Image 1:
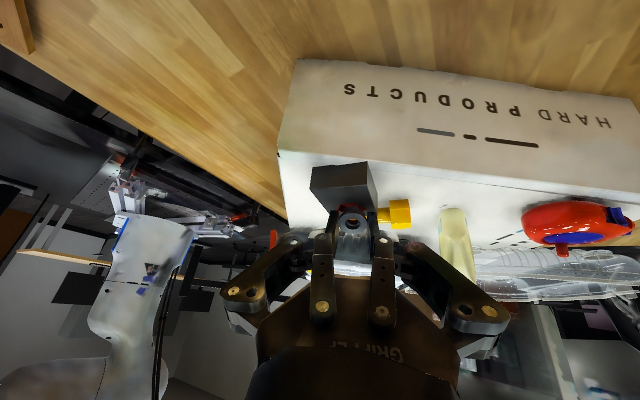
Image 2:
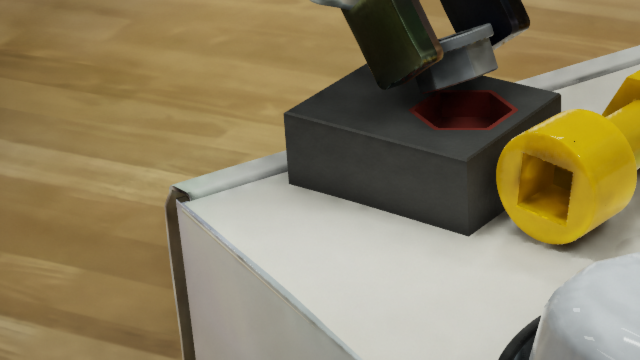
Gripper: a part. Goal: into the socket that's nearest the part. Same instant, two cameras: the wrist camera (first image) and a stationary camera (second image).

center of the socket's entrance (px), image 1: (350,209)
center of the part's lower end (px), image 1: (352,214)
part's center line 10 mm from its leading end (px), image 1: (352,222)
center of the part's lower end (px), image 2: (459,81)
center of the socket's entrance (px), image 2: (463,109)
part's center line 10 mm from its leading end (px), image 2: (447,44)
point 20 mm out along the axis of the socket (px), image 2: (460,37)
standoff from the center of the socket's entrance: 6 mm
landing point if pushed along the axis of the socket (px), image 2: (460,104)
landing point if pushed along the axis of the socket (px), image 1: (353,208)
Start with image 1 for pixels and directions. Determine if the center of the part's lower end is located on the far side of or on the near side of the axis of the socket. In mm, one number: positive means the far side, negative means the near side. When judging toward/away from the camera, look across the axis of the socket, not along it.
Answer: -3
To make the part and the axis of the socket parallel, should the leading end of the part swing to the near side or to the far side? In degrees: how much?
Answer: 27 deg to the near side
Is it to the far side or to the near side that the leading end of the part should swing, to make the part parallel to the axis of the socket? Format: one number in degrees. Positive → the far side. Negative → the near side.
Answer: -27
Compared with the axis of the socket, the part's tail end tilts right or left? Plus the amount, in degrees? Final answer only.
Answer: 1 deg right
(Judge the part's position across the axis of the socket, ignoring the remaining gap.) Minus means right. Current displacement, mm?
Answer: -2 mm
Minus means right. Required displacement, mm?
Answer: 2 mm
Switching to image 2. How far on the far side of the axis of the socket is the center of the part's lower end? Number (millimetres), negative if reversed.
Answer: 4
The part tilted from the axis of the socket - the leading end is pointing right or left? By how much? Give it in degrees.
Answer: 17 deg right
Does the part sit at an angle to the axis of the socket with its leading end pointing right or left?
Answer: right
